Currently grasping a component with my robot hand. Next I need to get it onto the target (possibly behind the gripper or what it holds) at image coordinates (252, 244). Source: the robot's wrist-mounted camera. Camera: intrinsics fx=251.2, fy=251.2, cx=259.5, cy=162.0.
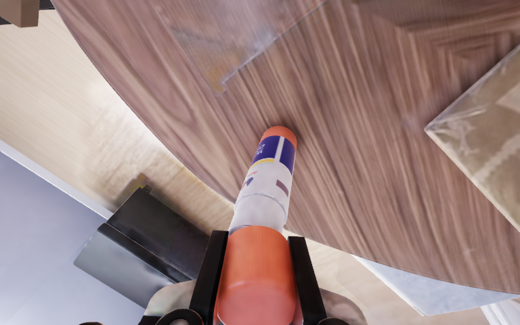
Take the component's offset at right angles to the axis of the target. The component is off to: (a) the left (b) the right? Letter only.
b
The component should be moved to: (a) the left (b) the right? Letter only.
a
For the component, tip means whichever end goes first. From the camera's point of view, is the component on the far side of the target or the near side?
The near side
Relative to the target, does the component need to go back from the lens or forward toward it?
Back from the lens, 3 mm.
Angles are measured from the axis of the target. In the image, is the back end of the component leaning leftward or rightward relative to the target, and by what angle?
Rightward, 10°
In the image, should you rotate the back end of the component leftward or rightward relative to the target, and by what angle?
Leftward, 10°
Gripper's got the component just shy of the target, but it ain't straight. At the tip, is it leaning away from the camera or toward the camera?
Away
